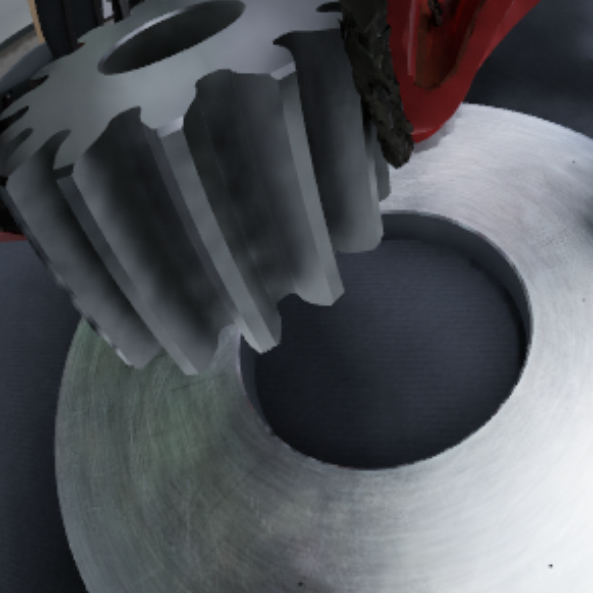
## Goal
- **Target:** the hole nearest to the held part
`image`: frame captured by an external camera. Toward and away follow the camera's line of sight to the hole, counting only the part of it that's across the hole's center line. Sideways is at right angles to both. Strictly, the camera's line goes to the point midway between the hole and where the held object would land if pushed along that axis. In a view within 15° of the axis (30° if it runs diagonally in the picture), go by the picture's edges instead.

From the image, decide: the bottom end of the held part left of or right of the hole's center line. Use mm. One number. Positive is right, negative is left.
-15.7

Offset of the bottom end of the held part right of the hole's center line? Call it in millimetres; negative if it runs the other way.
-15.7

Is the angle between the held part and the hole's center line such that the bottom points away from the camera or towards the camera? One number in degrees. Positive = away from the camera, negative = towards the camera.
0

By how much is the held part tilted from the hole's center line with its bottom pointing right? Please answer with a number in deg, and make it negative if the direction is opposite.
-1

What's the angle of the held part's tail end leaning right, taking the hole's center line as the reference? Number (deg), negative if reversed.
1

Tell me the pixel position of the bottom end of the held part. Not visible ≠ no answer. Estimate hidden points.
(229, 224)

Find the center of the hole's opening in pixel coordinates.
(378, 317)

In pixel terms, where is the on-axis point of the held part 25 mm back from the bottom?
(170, 34)

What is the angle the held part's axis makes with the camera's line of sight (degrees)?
53 deg

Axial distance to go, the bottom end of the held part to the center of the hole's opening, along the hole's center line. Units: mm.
26.9 mm

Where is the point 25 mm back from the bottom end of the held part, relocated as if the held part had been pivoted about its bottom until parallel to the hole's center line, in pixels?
(167, 35)

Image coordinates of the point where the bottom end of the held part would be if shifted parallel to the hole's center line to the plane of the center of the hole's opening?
(289, 345)
